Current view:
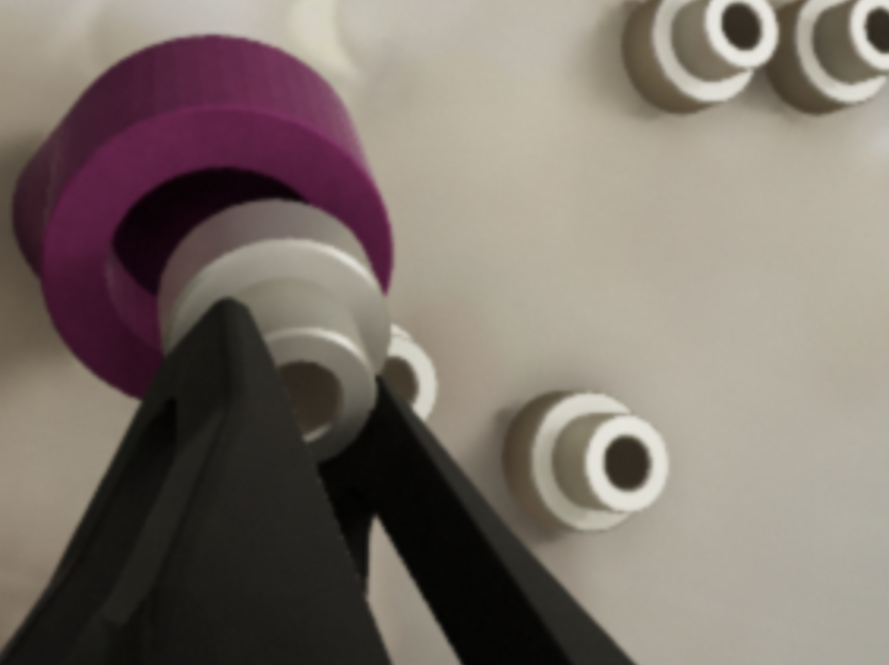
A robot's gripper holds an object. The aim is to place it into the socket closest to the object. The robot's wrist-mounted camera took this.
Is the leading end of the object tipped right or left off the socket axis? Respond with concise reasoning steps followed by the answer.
Leading end at (267, 298)
20 mm back along its center line: (288, 376)
If it were straight, that would be at (281, 381)
The difference has a component of 8.1 px right
At about 8.2 px/mm, that's 8.1 / 8.2 = 1.0 mm
Its back end leans asin(1.0 / 20) = 3° that way, so its leading end points left
So: left
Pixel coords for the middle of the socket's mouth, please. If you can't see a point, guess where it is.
(220, 269)
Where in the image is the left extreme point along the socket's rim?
(107, 285)
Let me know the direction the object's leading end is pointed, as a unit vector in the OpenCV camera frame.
[-0.20, -0.39, 0.90]
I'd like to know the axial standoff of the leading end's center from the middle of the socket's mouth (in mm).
10.7
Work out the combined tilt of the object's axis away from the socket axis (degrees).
3
